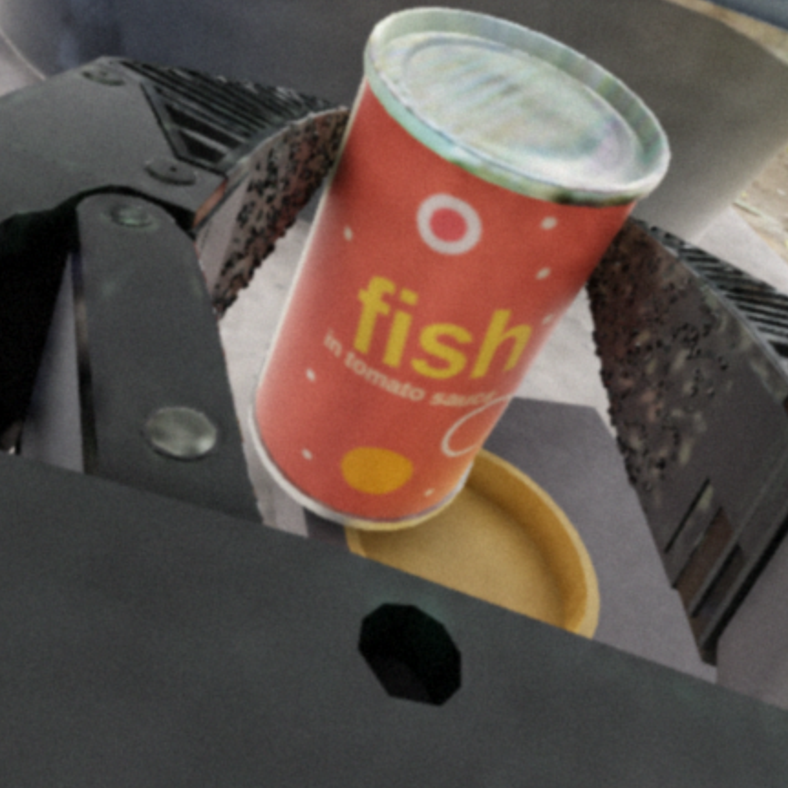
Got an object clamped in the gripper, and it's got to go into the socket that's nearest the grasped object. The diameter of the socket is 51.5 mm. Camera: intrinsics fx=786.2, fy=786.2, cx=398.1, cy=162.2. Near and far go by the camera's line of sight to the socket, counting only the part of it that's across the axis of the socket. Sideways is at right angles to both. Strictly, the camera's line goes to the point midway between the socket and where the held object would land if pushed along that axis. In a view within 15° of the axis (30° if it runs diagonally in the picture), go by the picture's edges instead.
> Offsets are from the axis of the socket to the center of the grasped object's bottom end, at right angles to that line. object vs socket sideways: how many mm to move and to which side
32 mm, right

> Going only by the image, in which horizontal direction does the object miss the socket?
Leftward

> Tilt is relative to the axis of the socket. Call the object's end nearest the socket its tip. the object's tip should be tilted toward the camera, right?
yes

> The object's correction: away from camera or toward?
Toward the camera.

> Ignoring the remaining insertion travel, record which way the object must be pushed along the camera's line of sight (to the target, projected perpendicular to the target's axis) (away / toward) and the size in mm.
Toward, 7 mm
